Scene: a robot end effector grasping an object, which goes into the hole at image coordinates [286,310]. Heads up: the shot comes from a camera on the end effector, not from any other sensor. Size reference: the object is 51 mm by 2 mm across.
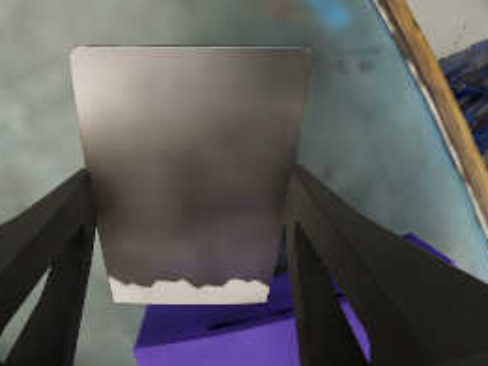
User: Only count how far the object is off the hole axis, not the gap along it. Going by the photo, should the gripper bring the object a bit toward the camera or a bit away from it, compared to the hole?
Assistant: A bit toward the camera, 4.5 mm.

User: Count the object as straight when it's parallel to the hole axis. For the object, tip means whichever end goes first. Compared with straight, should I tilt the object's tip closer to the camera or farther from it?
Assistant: Closer to the camera.

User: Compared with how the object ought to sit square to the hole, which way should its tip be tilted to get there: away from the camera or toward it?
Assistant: Toward it

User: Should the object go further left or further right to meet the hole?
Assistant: right

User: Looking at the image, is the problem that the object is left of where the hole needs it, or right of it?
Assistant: It's left of it.

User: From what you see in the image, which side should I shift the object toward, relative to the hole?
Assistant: The right

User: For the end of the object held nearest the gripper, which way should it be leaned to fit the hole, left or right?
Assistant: left

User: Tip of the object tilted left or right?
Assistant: Left

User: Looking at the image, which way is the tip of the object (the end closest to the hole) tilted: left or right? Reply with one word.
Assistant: left
